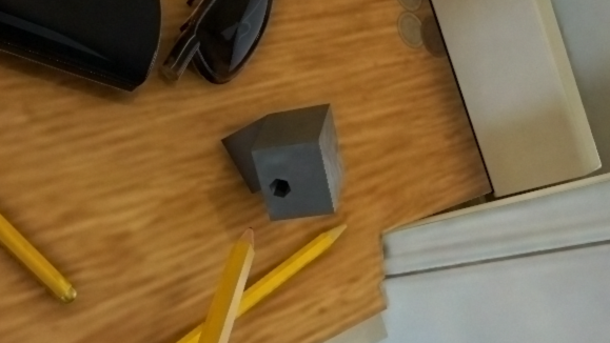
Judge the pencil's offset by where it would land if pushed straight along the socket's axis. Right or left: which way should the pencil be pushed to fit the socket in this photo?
It should be pushed to the right.
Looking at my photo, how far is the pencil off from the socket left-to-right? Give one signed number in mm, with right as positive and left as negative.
-4 mm
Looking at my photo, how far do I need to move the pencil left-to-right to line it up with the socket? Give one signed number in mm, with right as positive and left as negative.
+4 mm
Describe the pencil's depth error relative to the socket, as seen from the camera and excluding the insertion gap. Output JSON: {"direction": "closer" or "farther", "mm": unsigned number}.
{"direction": "closer", "mm": 3}
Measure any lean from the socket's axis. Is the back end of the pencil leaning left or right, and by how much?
Right, 2°
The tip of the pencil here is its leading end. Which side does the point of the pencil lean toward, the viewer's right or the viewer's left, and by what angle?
The viewer's left, 2°
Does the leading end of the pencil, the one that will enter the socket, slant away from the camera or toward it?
away
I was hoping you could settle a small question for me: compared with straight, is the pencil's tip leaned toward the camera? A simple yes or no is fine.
No
